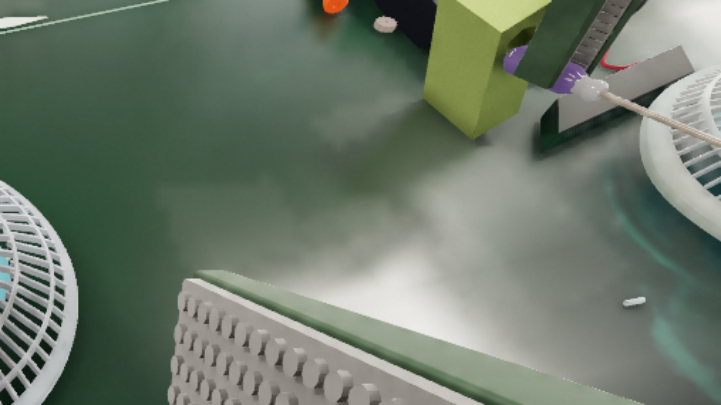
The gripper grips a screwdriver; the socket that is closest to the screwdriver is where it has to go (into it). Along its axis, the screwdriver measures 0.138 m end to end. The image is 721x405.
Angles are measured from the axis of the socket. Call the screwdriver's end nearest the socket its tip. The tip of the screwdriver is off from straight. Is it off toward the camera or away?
away
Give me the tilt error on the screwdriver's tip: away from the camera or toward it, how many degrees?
Away from the camera, 5°
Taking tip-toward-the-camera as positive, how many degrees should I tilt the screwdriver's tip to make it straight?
5 degrees
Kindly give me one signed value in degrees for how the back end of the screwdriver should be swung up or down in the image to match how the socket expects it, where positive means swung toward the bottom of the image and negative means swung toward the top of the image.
+9°
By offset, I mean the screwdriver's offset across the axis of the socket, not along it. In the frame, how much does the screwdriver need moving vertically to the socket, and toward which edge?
8.0 mm, toward the top edge
